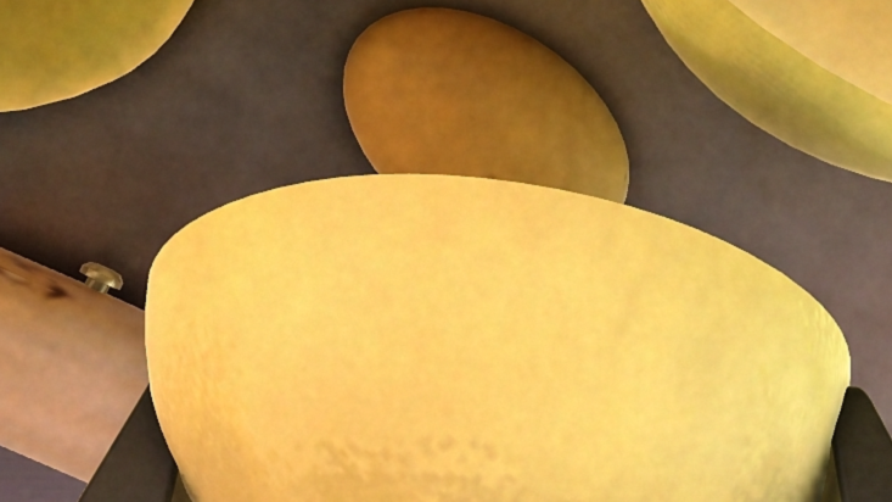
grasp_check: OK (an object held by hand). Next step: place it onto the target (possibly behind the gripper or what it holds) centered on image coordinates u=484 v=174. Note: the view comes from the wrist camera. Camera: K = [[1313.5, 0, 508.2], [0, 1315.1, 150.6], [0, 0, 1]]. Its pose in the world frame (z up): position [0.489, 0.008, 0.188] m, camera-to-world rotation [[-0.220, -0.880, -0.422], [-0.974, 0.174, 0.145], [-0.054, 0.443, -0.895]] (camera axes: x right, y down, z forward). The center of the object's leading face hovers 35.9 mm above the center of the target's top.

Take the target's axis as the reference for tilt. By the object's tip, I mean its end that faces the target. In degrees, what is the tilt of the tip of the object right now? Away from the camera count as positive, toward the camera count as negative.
-29°
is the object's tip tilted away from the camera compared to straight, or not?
no
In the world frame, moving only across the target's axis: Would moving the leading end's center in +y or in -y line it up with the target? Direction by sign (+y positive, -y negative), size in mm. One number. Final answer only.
4.8
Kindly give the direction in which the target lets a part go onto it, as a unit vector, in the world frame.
[0.00, 0.00, -1.00]
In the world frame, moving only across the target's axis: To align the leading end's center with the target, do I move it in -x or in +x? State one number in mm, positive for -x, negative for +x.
-1.5
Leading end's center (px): (509, 347)
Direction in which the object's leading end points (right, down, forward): [0.05, -0.83, 0.56]
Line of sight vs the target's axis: 28°
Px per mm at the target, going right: 8.2
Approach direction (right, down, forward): [0.05, -0.44, 0.90]
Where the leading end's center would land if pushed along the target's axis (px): (525, 178)
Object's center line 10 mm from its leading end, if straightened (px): (503, 411)
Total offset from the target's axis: 5.0 mm
